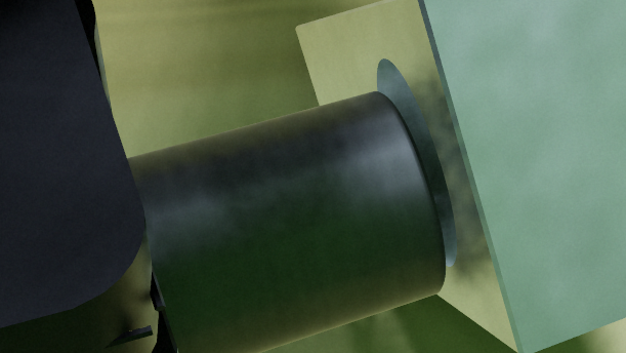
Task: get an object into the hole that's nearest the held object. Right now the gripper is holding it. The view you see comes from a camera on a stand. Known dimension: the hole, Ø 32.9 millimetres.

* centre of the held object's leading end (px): (407, 192)
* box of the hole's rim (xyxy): [376, 58, 456, 265]
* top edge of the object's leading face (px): (376, 90)
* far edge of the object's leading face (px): (386, 198)
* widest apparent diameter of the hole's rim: 218 px
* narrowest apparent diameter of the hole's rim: 44 px
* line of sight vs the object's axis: 77.1°
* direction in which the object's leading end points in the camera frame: [0.91, -0.30, 0.29]
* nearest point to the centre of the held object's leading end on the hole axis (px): (399, 169)
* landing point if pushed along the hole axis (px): (422, 187)
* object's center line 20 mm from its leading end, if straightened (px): (280, 234)
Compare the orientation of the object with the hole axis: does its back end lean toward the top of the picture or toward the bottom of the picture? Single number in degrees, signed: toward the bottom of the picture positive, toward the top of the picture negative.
-1.5
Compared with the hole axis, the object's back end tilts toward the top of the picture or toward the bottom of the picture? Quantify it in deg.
1.5° up
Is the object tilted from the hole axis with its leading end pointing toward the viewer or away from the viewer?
away
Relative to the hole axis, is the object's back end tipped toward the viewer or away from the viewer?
toward
